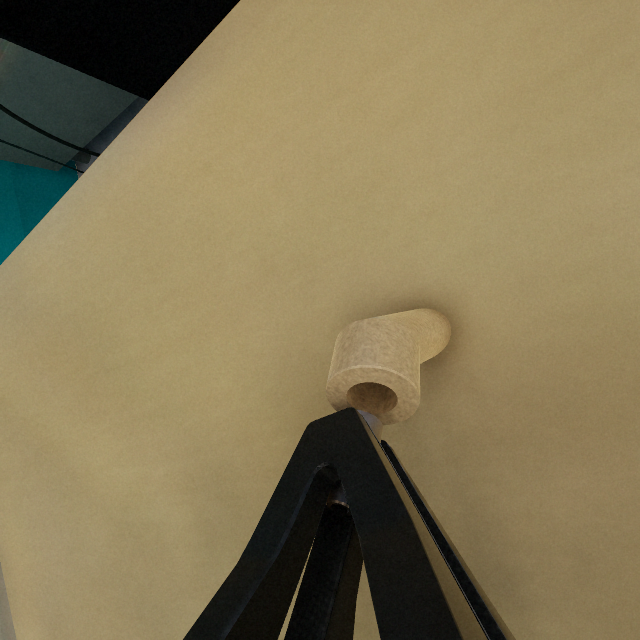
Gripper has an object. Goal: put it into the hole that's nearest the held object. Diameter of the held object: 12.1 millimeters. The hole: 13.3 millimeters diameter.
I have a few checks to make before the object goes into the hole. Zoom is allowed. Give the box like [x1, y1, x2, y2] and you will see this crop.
[240, 330, 460, 550]
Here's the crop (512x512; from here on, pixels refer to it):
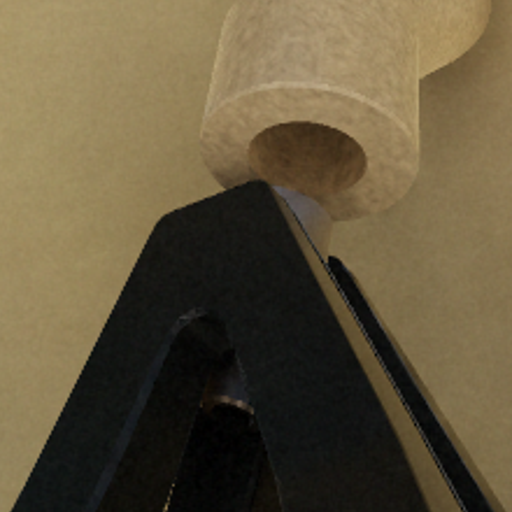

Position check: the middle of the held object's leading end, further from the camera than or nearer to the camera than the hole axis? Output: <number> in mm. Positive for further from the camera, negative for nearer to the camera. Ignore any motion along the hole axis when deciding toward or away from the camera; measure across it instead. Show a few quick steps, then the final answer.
Leading end at (282, 211), hole at (306, 159)
Gap along the axis ≈ 2.7 mm
Pushed straight in, it lands at (284, 191)
Its miss has a component of 34.8 px further from the camera
Scale that way ≈ 5.28 px/mm
Offset = 34.8 / 5.28 = 6.6 mm
Answer: 6.6

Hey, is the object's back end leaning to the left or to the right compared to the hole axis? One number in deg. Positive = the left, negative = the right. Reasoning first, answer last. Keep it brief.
Leading end at (282, 211)
20 mm back along its center line: (239, 382)
If it were straight, that would be at (261, 383)
The difference has a component of 21.7 px to the left
At about 10.19 px/mm, that's 21.7 / 10.19 = 2.1 mm
Its back end leans asin(2.1 / 20) = 6° that way, so its leading end points to the right
Answer: 6

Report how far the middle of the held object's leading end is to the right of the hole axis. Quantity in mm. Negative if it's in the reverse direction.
-2.0

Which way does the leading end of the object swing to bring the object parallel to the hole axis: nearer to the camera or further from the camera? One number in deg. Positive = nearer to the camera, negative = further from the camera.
-2

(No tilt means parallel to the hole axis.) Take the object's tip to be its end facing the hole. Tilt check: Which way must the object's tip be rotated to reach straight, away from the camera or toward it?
The tip must be rotated 2° away from the camera.

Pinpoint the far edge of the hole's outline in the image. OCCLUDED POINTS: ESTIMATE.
(302, 194)

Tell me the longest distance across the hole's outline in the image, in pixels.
121

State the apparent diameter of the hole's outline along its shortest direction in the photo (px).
72

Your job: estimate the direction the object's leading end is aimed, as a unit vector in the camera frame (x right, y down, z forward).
[0.28, -0.68, 0.68]

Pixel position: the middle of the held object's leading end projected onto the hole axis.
(304, 179)

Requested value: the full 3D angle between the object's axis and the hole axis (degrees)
7
